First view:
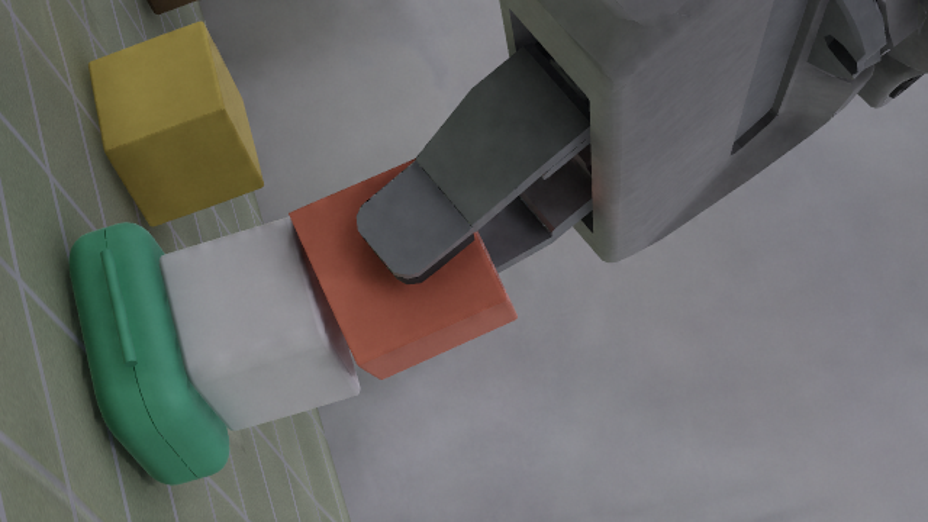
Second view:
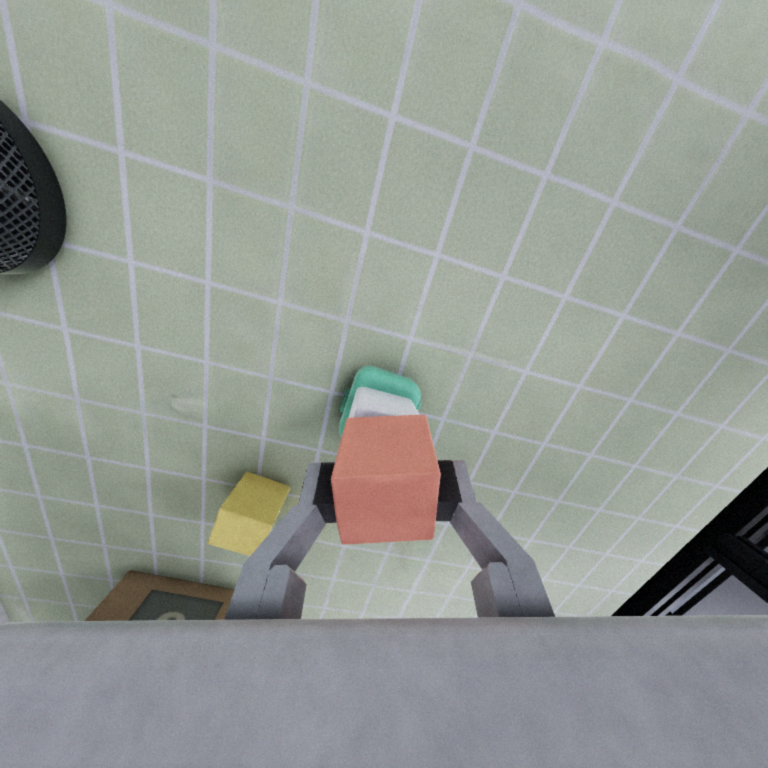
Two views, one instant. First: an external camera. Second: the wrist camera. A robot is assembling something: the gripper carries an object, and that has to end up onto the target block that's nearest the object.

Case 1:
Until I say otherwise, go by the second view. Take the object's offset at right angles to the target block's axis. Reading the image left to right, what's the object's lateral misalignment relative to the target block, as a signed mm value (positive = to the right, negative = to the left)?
+2 mm

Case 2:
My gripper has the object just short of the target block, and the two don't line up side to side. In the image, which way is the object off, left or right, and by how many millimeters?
Right, 2 mm

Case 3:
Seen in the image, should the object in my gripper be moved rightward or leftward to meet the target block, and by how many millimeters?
Leftward, 2 mm

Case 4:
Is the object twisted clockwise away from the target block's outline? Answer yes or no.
No

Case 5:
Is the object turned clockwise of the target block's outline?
No.

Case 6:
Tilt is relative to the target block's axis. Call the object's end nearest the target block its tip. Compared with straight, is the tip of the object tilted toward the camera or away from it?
The tip is tilted 5° toward the camera.
